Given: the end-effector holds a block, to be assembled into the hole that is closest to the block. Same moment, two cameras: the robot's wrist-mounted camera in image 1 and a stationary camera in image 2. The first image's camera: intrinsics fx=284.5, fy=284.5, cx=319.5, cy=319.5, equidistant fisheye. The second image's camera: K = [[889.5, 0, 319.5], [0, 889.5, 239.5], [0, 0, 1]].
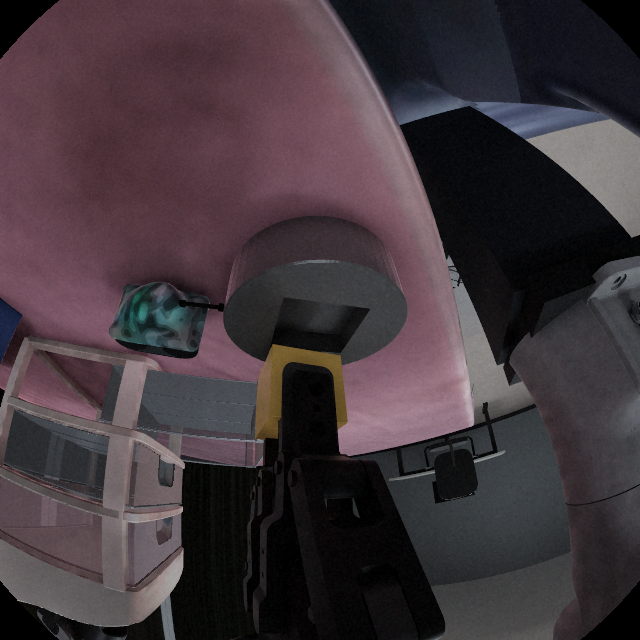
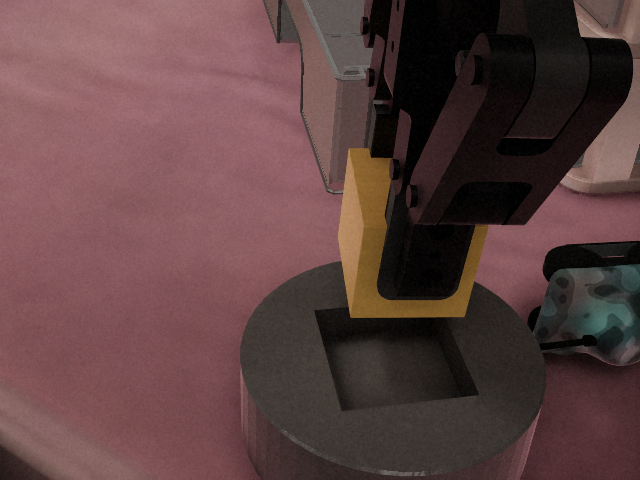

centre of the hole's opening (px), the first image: (316, 329)

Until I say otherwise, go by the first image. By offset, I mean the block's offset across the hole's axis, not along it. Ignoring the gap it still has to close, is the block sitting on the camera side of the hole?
No

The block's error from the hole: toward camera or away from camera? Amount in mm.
Away from camera, 17.0 mm.

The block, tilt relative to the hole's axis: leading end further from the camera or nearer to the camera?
further

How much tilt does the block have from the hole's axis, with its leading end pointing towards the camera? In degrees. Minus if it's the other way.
-4
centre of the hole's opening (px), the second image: (392, 350)
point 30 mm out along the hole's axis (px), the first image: (320, 390)
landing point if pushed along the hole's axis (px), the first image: (296, 348)
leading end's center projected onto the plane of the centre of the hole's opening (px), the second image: (394, 304)

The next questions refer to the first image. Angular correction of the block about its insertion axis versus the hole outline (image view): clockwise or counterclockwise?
counterclockwise

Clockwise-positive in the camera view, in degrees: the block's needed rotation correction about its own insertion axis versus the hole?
-6°
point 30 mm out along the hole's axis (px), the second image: (403, 268)

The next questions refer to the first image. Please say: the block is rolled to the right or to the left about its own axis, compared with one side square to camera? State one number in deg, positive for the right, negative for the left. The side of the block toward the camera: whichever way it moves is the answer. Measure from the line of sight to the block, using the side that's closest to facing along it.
+18
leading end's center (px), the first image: (296, 368)
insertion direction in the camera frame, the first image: [-0.06, -0.81, 0.58]
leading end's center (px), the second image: (398, 275)
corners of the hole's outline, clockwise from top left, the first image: (283, 297), (370, 308), (340, 353), (270, 346)
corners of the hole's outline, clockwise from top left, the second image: (314, 310), (436, 298), (479, 395), (341, 411)

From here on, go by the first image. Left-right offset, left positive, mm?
10.2 mm

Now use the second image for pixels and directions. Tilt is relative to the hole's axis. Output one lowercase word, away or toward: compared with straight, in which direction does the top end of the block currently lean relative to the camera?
toward

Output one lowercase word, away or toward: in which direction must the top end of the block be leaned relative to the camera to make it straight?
away
